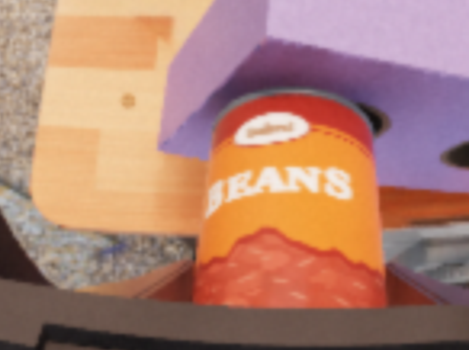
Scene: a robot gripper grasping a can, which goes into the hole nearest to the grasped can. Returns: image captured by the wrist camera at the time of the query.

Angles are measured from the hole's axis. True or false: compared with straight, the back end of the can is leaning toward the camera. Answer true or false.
true

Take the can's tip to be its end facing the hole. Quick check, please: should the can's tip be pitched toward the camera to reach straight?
Yes

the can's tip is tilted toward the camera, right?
no

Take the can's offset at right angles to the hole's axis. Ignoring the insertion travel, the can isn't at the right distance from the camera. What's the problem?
It's too close to the camera.

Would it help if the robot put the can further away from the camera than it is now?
Yes

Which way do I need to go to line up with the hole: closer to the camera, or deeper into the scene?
Deeper into the scene.

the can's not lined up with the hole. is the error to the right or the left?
to the left

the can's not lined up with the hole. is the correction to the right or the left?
to the right

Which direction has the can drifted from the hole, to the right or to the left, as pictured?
It has drifted to the left.

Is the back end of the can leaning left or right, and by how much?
Right, 2°

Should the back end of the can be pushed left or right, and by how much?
Left, 2°
